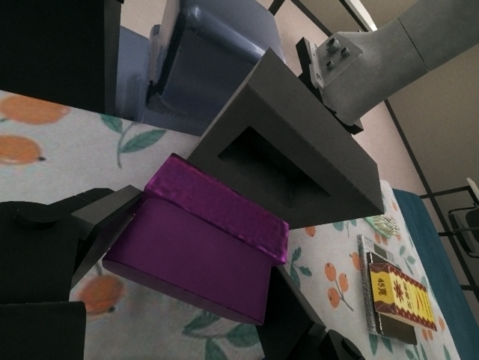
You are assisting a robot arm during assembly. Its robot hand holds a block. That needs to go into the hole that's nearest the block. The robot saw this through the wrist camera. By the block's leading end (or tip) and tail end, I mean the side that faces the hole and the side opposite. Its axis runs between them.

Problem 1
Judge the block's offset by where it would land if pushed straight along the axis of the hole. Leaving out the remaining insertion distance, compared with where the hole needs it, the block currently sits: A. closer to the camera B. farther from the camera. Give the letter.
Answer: A
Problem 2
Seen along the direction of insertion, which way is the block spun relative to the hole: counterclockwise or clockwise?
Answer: It's spun counterclockwise.
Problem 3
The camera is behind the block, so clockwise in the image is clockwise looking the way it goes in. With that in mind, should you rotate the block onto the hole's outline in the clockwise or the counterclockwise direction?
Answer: Rotate it in the clockwise direction.
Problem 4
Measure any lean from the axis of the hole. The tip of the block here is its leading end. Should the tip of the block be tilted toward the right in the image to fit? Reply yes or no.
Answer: yes
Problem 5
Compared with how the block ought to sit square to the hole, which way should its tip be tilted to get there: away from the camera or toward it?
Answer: Toward it
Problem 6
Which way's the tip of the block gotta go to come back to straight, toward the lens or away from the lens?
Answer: Toward
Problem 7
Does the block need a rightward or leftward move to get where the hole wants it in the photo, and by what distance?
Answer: Rightward, 22.0 mm
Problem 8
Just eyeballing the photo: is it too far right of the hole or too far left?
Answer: It's too far left.
